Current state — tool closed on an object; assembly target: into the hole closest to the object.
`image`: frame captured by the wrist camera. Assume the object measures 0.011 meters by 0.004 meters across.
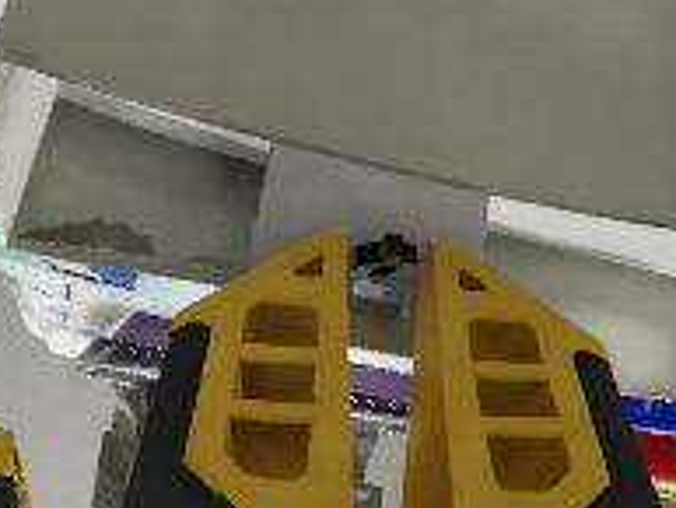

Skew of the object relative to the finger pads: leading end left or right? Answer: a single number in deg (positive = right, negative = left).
-3.6
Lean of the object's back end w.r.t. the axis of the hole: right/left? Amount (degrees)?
Right, 0.4°
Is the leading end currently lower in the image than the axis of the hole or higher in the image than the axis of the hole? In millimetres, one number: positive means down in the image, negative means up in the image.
-3.2
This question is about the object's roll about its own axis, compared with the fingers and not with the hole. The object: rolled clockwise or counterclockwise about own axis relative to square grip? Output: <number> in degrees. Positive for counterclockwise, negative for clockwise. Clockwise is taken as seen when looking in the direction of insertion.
7.0
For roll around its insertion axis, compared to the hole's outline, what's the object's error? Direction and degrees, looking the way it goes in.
Counterclockwise 13.3°
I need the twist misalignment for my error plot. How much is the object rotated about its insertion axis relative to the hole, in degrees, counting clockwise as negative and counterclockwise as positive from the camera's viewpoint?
13.3°
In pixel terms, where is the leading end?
(372, 274)
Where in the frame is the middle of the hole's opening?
(382, 299)
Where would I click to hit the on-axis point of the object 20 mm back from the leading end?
(391, 249)
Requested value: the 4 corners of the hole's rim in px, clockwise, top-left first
(354, 280), (415, 292), (411, 318), (349, 306)
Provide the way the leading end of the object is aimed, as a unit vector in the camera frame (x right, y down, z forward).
[-0.18, 0.40, 0.90]
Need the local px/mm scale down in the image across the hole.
4.9
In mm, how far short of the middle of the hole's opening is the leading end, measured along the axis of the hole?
Unclear when looking along the axis: roughly 6 to 25 mm. A side view would settle it.
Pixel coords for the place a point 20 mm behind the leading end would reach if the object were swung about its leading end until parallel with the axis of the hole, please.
(390, 250)
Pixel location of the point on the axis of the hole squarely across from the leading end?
(390, 291)
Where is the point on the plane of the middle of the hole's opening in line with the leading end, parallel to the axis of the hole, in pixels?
(366, 283)
